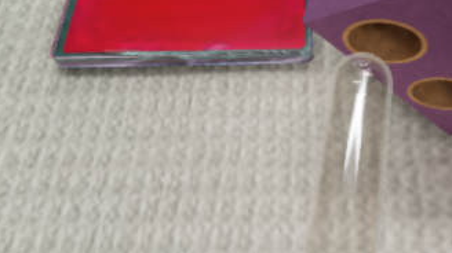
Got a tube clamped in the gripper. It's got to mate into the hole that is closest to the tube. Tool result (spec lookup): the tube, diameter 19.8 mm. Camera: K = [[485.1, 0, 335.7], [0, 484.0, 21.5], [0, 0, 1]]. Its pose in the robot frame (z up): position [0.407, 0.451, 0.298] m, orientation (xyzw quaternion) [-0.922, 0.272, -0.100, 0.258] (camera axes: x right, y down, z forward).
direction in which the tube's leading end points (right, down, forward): [0.14, -0.83, 0.54]
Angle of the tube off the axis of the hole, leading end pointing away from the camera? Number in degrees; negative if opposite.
0
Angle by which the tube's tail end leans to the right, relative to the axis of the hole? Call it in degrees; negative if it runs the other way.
1
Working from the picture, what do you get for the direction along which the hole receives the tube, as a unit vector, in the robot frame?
[0.68, 0.73, 0.00]
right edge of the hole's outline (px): [421, 48]
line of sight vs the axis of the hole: 60°
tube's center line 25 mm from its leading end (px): [356, 127]
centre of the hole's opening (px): [384, 42]
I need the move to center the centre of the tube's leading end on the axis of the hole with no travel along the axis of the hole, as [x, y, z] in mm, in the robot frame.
[4.2, -3.9, 1.9]
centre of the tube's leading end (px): [365, 56]
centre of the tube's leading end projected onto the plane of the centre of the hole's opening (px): [367, 43]
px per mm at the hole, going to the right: 3.0
